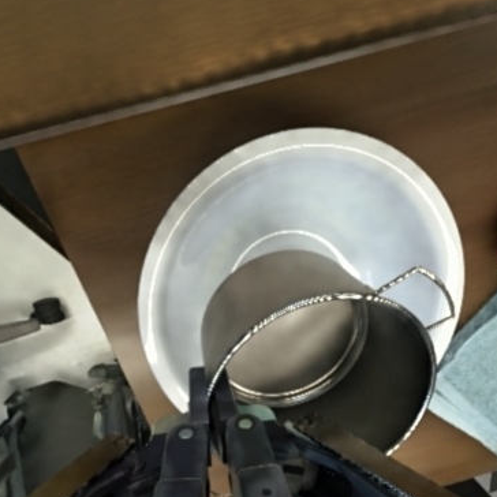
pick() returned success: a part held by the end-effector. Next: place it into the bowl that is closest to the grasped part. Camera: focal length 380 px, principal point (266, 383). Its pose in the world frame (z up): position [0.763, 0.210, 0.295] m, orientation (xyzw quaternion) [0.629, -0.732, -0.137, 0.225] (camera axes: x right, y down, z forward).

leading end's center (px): (284, 334)
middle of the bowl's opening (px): (309, 323)
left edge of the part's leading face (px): (200, 341)
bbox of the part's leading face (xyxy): [200, 249, 363, 401]
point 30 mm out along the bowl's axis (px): (322, 341)
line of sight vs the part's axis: 31°
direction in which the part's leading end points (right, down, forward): [-0.20, -0.55, 0.81]
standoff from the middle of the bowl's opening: 37.2 mm
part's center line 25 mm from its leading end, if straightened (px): (294, 353)
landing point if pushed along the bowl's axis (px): (272, 311)

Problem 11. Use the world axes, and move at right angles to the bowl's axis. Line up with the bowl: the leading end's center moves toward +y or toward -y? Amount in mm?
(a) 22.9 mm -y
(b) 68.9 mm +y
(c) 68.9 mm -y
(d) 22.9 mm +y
a

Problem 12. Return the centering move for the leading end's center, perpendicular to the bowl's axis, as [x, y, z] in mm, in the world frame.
[-11.5, -22.9, 0.0]

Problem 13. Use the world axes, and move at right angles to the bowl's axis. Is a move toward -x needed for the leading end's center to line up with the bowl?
yes

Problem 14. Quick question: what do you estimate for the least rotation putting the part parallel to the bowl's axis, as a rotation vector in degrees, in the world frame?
[-2, 5, 0]

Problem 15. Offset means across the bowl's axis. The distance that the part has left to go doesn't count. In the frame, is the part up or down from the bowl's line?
It's up from the line in the frame.

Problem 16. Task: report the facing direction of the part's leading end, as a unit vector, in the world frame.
[0.09, 0.04, -0.99]

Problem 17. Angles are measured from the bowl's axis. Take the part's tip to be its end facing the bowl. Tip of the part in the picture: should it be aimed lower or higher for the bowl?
lower

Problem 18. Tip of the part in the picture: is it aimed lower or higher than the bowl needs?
higher

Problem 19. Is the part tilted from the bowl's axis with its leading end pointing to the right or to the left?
left

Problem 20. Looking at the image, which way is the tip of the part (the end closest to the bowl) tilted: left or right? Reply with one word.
left
